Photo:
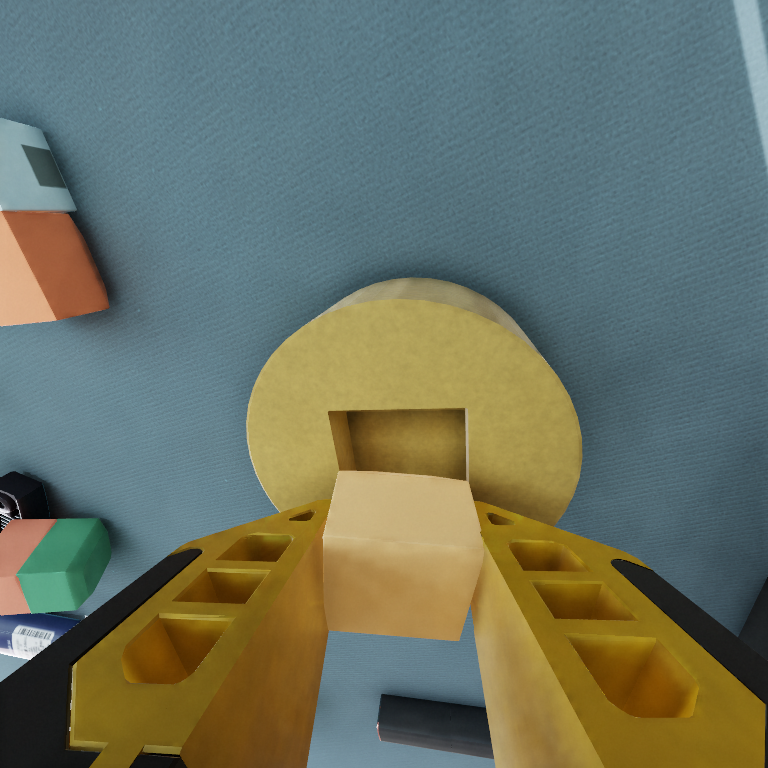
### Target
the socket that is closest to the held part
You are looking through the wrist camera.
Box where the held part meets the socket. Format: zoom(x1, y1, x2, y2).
zoom(260, 360, 540, 640)
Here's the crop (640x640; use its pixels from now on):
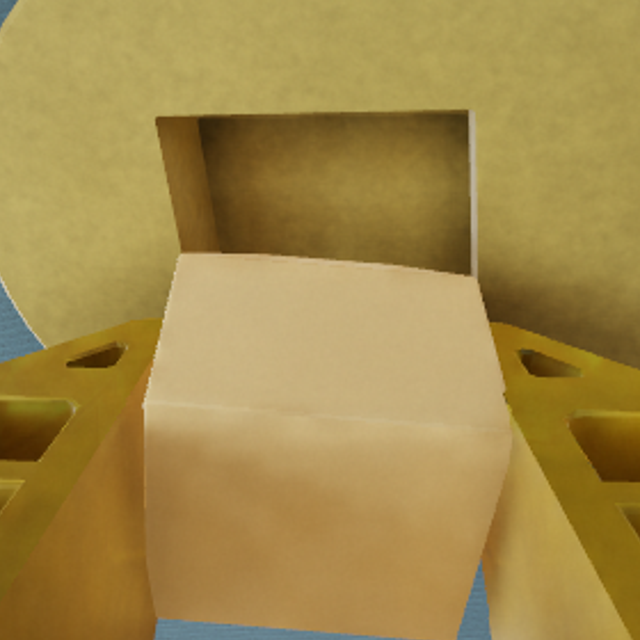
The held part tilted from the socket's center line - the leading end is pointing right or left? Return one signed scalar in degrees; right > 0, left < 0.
-7
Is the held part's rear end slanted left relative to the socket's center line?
No
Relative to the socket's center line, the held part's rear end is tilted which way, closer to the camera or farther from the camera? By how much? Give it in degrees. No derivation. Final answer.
1° farther
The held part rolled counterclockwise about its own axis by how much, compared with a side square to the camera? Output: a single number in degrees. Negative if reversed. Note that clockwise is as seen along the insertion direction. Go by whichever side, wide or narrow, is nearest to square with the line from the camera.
-5
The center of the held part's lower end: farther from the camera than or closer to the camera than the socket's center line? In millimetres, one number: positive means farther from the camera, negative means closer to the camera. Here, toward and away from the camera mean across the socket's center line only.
+10.0
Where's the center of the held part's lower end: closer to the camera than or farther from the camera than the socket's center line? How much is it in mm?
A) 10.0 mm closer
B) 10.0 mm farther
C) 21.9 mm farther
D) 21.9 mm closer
B
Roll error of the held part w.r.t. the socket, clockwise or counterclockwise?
Clockwise
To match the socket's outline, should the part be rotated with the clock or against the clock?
against
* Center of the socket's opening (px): (322, 245)
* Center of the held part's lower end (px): (315, 339)
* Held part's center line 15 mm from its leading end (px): (314, 448)
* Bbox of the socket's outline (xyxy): [154, 109, 478, 364]
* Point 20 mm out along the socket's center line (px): (300, 370)
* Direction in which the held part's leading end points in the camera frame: [0.04, -0.44, 0.90]
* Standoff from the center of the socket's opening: 5.5 mm
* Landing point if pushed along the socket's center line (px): (320, 307)
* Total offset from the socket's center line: 10.1 mm
